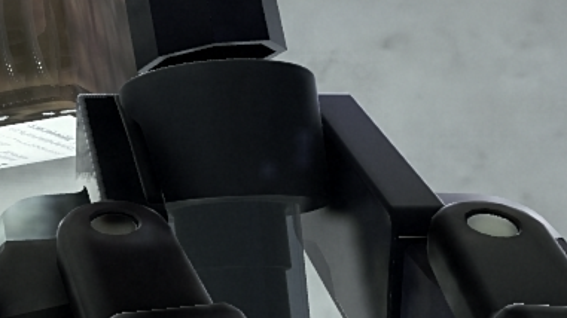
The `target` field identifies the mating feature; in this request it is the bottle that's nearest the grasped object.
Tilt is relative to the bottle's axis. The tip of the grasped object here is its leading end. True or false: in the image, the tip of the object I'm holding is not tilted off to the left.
True
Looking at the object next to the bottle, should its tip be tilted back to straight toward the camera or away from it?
Its tip should be tilted back toward the camera.
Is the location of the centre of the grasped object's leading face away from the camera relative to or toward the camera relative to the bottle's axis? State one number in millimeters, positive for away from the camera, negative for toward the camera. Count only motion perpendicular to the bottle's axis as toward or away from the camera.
-4.6
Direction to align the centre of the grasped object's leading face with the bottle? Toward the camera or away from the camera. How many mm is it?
Away, 4.6 mm
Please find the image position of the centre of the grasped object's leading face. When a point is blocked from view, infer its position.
(215, 82)
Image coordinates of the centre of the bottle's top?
(210, 61)
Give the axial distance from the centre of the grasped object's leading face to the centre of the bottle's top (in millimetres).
4.1 mm
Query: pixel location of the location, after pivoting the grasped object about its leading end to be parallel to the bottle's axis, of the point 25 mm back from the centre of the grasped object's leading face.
(251, 270)
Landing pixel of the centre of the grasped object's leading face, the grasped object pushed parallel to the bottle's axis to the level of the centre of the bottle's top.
(209, 53)
